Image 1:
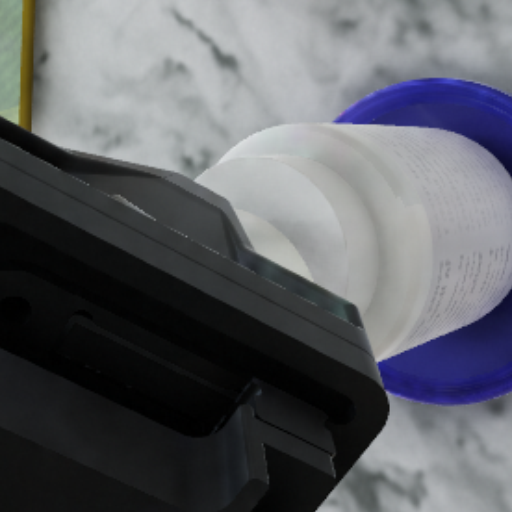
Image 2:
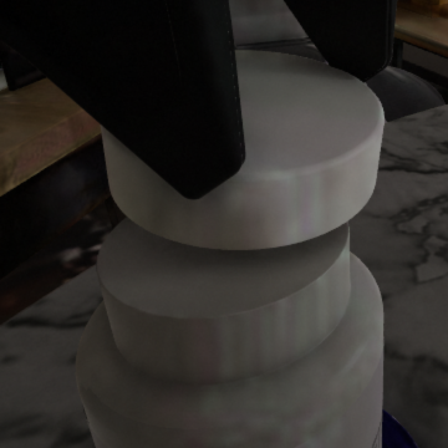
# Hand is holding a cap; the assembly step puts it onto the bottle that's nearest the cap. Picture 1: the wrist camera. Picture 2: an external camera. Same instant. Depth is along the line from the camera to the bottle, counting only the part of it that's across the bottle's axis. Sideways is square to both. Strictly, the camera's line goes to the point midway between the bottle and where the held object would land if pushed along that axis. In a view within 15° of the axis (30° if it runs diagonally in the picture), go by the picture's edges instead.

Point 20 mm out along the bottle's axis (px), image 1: [197, 270]
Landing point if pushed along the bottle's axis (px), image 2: [255, 193]
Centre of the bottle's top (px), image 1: [252, 260]
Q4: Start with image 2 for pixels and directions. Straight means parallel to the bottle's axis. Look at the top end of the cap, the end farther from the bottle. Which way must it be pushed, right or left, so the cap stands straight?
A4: Left
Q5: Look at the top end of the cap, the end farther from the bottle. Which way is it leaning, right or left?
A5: Right
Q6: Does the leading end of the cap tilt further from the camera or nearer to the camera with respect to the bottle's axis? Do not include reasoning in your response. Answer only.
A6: Further
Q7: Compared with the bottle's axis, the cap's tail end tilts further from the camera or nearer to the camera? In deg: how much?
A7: Nearer, 5.6°
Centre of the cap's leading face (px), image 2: [253, 169]
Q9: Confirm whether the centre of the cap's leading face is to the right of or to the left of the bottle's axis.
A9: Right
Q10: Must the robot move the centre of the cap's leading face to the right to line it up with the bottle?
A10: No
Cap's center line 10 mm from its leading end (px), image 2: [252, 124]
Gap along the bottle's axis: 5 mm
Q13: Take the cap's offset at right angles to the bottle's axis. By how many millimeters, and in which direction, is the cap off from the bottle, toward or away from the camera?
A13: 13 mm away from the camera
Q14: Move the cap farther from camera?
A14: No
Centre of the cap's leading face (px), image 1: [218, 329]
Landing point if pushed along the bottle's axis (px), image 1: [233, 325]
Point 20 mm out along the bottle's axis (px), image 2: [216, 132]
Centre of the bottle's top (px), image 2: [231, 234]
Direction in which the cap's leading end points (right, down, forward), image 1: [0.58, 0.08, 0.81]
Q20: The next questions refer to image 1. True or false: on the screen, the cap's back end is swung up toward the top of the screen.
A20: True
